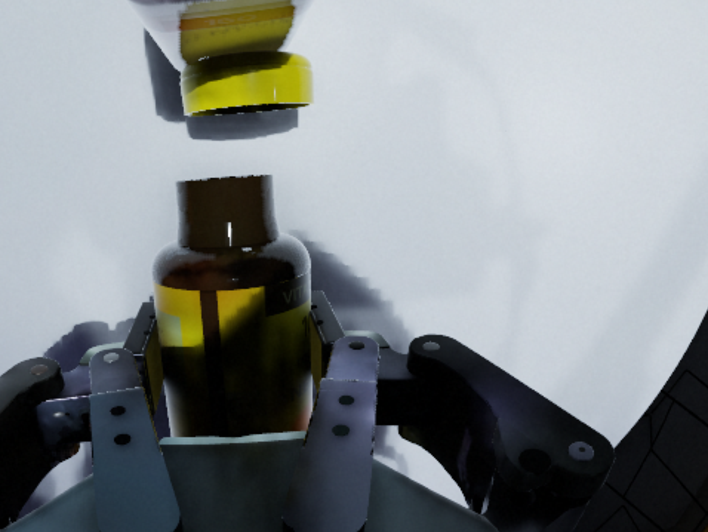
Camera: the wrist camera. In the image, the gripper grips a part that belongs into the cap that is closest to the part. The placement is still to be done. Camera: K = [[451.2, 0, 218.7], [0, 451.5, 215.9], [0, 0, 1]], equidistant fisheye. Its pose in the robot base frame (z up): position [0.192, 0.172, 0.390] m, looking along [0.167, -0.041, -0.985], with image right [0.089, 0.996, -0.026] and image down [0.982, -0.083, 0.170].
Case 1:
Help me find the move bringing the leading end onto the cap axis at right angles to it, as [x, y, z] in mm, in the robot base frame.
[0.0, 9.7, -0.2]
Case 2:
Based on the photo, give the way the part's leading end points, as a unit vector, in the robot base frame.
[-1.00, 0.01, -0.07]
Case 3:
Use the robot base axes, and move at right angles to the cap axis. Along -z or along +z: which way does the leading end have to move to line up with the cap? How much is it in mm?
Hard to tell from this view: probably between 17.0 mm -z and 8.0 mm +z. A closer look or another angle would help.
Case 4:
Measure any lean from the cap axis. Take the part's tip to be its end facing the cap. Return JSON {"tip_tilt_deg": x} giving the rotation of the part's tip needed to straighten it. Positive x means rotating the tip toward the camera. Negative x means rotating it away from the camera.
{"tip_tilt_deg": 4}
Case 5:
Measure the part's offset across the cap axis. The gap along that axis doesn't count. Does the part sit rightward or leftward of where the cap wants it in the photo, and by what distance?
Leftward, 9.7 mm
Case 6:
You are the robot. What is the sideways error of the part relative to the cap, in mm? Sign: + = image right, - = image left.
-9.7 mm
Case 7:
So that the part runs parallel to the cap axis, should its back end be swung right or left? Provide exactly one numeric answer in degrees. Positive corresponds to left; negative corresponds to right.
-1
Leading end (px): (223, 177)
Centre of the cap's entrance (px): (249, 109)
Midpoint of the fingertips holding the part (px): (235, 321)
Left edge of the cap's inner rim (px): (189, 114)
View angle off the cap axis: 87 deg
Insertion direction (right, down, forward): [-0.09, -0.98, -0.17]
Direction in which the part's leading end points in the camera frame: [-0.07, -0.99, -0.10]
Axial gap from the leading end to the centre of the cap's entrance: 20.2 mm
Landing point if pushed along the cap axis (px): (218, 112)
